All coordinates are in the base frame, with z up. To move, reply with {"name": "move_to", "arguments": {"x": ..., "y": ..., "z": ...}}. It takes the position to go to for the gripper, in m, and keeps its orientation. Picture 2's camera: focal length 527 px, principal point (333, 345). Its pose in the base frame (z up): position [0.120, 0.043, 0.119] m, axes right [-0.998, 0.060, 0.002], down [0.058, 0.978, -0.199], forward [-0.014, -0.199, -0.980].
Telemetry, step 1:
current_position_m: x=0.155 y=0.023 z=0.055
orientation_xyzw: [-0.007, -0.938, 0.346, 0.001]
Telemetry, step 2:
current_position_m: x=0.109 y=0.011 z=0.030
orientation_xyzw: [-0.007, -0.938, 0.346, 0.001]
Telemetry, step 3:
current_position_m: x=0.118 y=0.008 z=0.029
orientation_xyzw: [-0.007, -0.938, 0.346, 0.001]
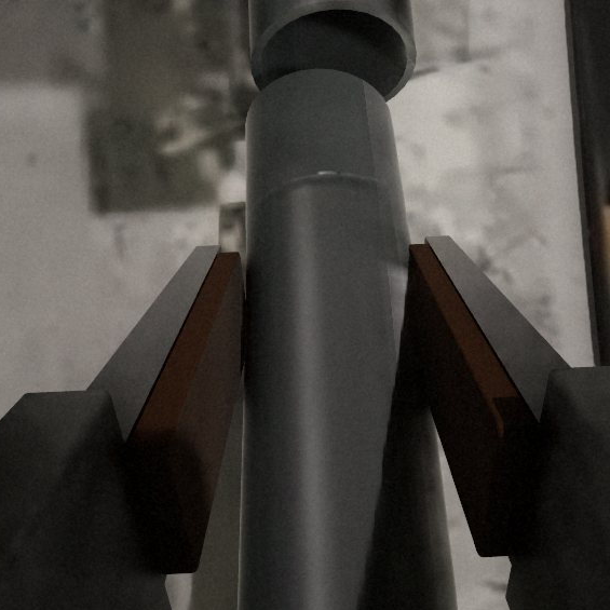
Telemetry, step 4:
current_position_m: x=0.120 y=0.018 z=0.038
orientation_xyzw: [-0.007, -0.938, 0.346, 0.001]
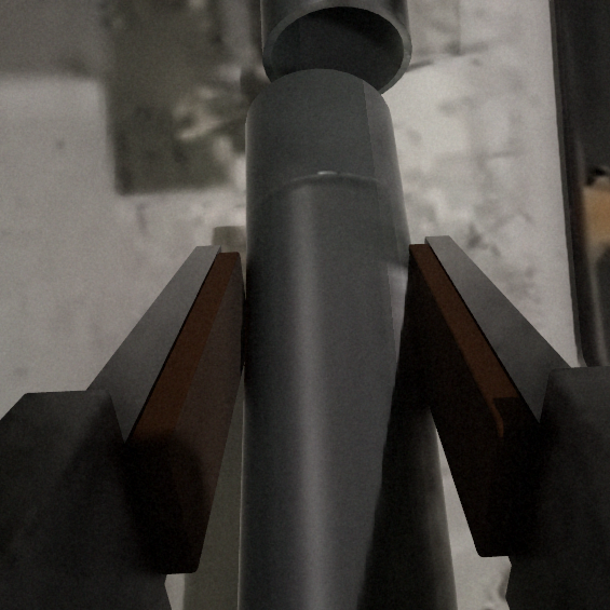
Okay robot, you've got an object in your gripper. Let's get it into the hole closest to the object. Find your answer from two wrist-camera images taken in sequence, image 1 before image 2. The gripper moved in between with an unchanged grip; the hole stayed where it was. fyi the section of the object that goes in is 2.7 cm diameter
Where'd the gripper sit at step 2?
x=0.109 y=0.011 z=0.030
